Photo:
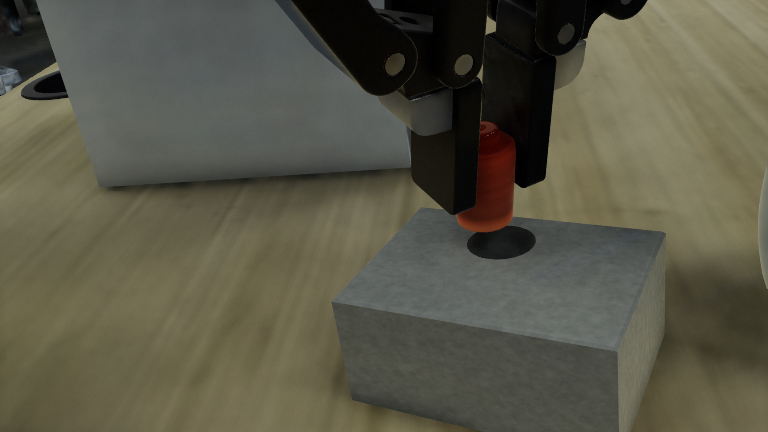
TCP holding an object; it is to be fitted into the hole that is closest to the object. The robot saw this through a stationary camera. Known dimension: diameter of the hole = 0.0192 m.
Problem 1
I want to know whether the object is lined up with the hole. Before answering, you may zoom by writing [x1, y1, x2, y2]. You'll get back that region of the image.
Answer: [380, 110, 590, 320]
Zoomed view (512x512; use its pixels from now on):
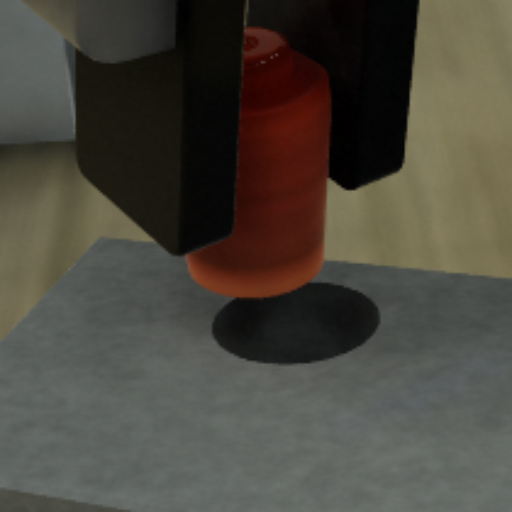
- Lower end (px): (255, 263)
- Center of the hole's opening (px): (295, 321)
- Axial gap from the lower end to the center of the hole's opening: 5.6 mm
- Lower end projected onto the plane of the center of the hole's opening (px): (260, 306)
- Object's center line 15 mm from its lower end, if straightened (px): (244, 146)
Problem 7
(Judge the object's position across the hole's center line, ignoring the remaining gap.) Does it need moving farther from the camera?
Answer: No.
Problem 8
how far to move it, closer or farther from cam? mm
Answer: closer, 4.5 mm
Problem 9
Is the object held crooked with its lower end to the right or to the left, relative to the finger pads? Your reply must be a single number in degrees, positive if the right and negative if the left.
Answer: 1
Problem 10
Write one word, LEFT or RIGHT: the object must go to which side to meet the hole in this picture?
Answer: RIGHT
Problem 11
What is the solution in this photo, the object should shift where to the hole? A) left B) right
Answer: B
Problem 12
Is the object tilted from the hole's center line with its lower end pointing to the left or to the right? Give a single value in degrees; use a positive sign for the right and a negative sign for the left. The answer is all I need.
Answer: -2
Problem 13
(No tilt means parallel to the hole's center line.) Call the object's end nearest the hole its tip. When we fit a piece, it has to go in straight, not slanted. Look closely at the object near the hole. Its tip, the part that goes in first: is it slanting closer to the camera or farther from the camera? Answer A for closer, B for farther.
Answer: B
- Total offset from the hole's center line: 5.9 mm
